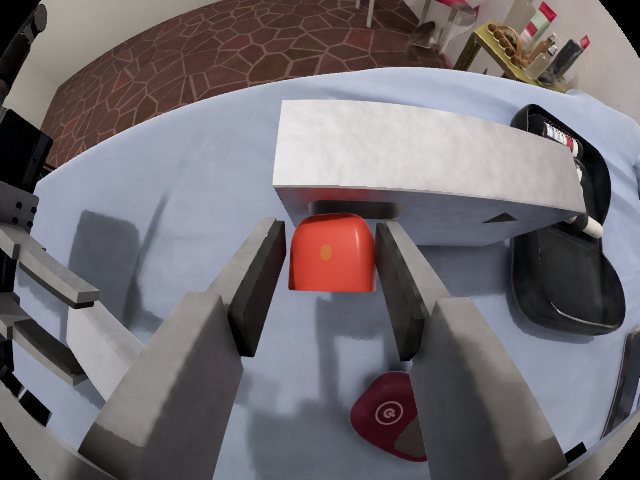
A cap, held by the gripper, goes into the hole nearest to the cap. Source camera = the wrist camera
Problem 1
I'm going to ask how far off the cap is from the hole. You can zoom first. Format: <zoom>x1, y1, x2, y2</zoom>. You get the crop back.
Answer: <zoom>170, 110, 460, 400</zoom>
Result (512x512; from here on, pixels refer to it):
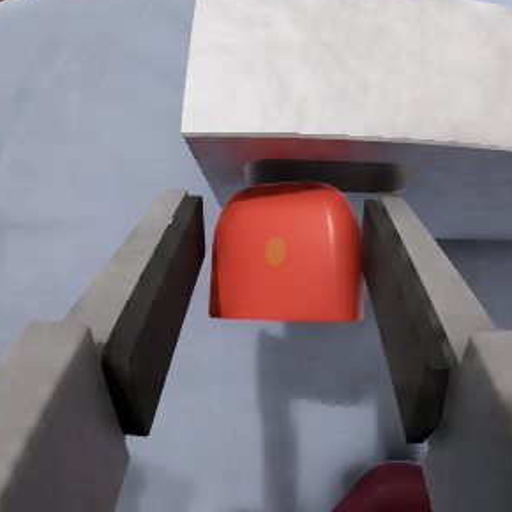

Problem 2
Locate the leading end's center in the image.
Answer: (288, 187)

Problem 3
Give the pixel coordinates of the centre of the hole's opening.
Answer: (329, 178)

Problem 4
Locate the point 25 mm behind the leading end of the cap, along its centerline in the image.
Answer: (287, 317)

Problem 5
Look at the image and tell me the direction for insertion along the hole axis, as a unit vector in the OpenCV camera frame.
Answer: [0.03, -0.98, 0.17]

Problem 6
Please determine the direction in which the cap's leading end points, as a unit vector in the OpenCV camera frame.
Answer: [0.02, -0.98, 0.17]

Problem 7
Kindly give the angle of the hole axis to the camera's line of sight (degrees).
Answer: 73°

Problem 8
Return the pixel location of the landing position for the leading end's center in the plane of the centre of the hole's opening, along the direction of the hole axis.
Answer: (289, 176)

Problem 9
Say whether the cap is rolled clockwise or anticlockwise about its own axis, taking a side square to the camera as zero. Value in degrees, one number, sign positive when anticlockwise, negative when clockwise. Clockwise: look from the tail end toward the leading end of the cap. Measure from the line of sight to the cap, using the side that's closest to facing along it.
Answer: 17

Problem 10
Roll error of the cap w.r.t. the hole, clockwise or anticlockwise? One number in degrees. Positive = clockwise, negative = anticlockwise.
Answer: -18

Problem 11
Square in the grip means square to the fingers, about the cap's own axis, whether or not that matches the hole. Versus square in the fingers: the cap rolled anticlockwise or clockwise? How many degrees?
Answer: Anticlockwise, 18°
